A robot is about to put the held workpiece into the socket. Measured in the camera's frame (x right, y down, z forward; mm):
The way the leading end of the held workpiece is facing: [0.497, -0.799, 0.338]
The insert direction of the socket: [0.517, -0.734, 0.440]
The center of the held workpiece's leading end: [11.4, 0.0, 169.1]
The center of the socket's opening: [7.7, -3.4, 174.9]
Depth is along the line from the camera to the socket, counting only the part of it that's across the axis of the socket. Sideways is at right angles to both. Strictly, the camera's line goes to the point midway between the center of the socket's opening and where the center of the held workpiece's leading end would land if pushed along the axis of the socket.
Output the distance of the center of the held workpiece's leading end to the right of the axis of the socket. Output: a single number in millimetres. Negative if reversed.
+5.2

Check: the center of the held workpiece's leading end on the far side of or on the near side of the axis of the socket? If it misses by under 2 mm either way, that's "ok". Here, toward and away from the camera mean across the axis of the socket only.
near side

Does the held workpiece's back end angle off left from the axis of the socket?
no

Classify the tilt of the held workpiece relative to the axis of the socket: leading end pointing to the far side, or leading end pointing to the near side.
near side
